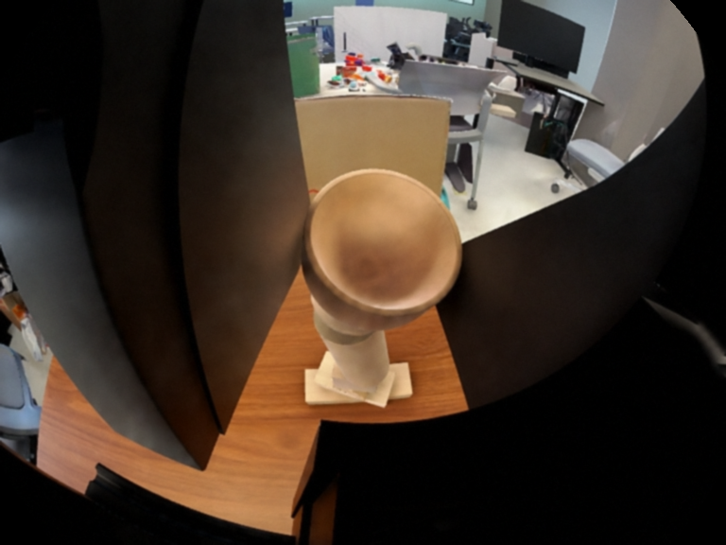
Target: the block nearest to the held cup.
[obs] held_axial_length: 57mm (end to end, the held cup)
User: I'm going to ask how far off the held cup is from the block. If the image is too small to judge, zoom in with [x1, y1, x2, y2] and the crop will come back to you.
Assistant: [240, 130, 510, 400]
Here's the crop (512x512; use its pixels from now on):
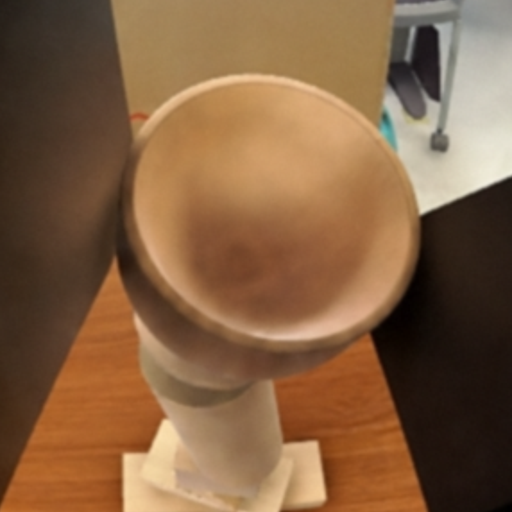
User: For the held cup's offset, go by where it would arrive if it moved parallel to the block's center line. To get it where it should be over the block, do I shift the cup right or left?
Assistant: left
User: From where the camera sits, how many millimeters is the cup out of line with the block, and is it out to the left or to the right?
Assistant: 4.4 mm, to the right
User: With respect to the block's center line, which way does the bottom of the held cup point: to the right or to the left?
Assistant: left
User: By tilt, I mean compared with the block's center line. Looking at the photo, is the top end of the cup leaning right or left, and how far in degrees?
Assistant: Right, 9°
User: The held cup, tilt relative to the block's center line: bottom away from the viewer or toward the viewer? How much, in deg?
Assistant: away, 17°
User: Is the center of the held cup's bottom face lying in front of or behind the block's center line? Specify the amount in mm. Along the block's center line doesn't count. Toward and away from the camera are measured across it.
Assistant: behind, 7.7 mm
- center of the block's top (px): [202, 349]
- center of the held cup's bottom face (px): [218, 305]
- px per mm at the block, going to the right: 4.1
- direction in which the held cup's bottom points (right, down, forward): [-0.19, 0.33, 0.92]
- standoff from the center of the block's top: 7.4 mm
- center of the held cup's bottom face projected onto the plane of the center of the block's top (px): [218, 321]
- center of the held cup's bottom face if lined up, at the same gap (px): [201, 334]
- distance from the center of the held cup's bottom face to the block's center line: 8.9 mm
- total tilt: 19°
